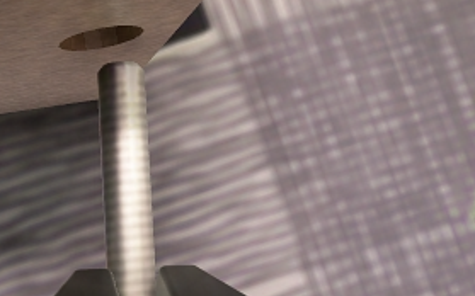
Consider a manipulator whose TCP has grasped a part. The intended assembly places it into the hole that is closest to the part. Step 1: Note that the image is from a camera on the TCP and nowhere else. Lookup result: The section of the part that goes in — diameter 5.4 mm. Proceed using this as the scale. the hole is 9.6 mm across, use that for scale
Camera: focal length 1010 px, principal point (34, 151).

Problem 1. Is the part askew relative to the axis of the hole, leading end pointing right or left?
Right
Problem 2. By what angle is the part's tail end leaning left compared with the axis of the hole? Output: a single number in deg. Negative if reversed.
7
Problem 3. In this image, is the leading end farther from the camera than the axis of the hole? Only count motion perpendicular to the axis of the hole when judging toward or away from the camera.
Yes
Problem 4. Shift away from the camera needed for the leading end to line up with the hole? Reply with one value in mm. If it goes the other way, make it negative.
-5.1
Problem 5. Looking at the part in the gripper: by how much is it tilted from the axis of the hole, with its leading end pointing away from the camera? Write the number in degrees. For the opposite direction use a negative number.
1
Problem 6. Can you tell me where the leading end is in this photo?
(120, 65)
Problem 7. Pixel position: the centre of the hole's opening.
(101, 38)
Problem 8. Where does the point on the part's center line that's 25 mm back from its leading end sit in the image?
(131, 280)
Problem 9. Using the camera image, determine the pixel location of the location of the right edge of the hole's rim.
(144, 30)
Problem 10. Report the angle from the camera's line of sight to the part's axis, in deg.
77°
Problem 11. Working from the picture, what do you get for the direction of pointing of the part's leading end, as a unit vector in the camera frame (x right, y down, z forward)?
[-0.04, -0.99, 0.14]
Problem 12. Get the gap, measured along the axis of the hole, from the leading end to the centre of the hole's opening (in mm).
2.4 mm
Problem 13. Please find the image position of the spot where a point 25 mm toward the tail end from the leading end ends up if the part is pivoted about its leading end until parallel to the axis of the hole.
(159, 277)
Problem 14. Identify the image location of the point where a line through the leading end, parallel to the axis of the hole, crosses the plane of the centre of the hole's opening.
(116, 45)
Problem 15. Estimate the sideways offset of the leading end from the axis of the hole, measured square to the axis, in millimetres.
5.4 mm
